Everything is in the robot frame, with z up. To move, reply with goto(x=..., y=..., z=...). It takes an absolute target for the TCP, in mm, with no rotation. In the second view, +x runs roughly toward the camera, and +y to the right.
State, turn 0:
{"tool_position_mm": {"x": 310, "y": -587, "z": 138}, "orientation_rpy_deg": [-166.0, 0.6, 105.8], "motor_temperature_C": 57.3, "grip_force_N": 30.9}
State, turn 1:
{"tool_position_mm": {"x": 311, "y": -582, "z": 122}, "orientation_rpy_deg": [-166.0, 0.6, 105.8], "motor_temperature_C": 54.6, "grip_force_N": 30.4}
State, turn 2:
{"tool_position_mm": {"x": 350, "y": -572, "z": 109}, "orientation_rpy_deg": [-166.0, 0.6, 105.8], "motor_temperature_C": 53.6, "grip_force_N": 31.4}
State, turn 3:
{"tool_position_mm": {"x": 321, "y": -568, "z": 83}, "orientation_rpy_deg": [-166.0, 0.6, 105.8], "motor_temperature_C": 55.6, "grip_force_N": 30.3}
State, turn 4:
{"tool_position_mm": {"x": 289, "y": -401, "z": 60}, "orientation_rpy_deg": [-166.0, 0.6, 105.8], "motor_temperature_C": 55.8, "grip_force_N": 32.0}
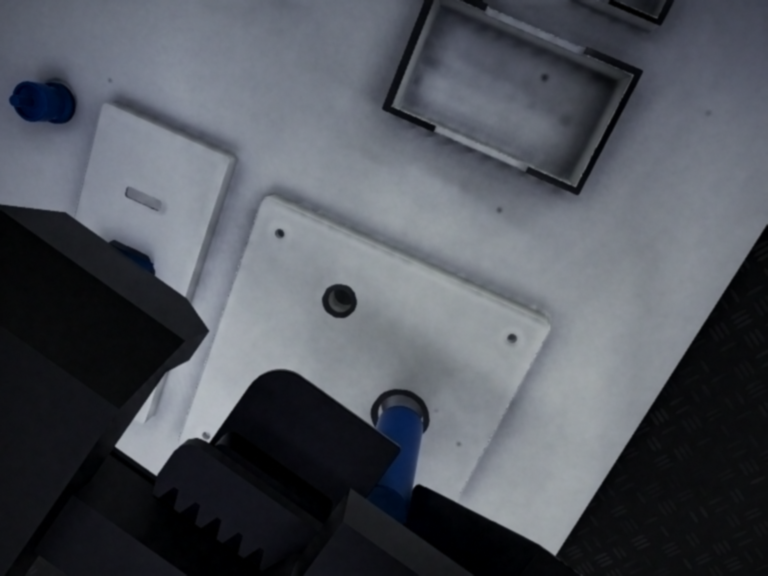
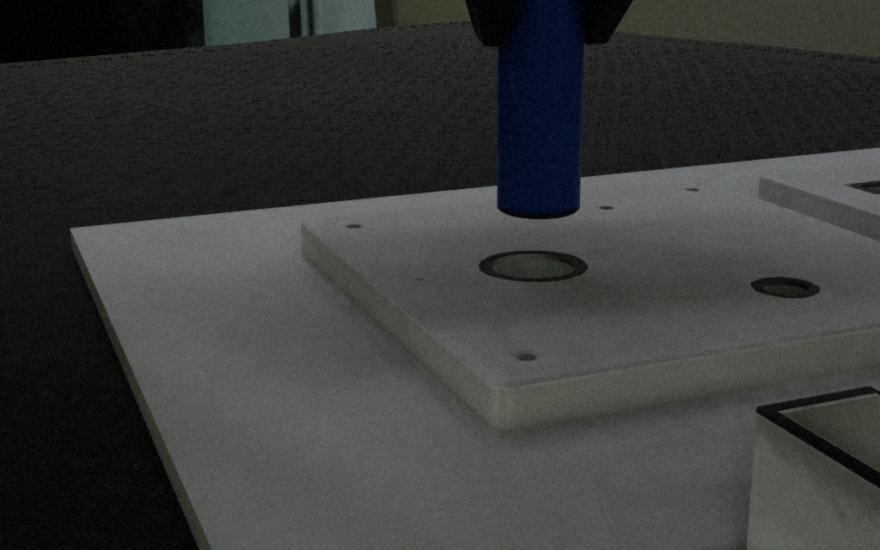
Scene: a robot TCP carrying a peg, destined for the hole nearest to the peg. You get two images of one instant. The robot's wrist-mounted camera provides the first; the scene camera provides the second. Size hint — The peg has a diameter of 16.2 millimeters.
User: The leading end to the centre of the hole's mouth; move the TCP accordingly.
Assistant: goto(x=286, y=-402, z=47)
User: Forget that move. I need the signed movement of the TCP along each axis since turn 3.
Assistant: {"x": -32, "y": 167, "z": -23}
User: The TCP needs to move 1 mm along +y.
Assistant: goto(x=289, y=-400, z=60)
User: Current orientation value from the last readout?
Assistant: [-166.0, 0.6, 105.8]
